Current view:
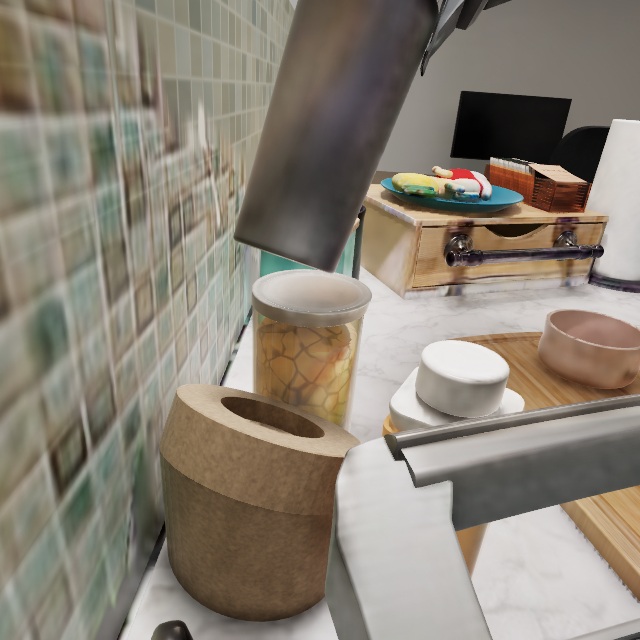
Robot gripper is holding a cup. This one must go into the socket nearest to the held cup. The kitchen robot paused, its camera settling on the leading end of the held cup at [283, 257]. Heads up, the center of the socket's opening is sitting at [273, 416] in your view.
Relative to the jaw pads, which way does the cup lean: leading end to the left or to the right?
Right
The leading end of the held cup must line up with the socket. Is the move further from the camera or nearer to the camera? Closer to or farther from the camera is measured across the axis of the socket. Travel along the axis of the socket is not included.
Further
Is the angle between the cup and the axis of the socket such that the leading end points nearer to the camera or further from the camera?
Further
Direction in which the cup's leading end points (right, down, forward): [-0.32, 0.94, 0.08]
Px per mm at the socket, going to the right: 1.5
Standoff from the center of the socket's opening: 103.7 mm
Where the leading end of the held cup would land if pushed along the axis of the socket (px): [233, 407]
